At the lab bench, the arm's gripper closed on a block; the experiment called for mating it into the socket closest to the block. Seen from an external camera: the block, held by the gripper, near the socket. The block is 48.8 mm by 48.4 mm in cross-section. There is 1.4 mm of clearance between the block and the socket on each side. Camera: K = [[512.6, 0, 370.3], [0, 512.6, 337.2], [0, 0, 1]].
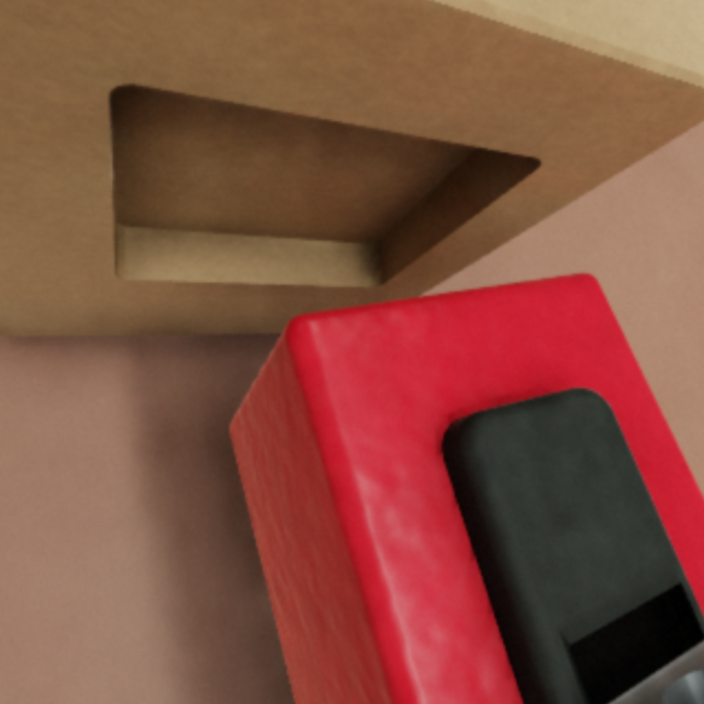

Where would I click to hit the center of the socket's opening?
(301, 228)
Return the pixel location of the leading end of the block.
(391, 352)
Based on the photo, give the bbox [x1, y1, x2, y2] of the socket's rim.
[107, 79, 549, 287]
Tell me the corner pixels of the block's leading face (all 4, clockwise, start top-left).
(286, 309), (596, 266), (439, 371), (226, 421)
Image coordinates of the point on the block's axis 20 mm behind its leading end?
(432, 469)
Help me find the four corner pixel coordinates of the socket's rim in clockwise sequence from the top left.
(107, 79), (549, 160), (379, 287), (115, 279)
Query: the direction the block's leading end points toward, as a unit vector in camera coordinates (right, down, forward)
[-0.31, -0.91, 0.28]
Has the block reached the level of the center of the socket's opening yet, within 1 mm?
No
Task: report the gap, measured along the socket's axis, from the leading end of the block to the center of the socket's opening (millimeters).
18.7
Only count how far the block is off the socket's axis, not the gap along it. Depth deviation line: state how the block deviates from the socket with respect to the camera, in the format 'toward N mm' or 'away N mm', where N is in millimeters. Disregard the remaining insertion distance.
away 10.9 mm
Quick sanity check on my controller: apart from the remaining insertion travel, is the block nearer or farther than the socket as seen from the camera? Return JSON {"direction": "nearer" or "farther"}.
{"direction": "farther"}
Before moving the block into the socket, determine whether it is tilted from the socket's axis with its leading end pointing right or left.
Left
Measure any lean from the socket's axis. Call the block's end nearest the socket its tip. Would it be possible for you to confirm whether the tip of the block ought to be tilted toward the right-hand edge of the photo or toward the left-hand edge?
It ought to be tilted toward the right-hand edge.
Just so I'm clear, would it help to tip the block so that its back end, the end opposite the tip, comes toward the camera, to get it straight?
No
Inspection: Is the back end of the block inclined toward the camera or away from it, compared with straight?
The back end is inclined 5° toward the camera.
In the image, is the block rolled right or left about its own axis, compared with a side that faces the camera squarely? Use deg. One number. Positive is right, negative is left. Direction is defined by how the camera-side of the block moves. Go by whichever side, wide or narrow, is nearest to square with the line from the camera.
30
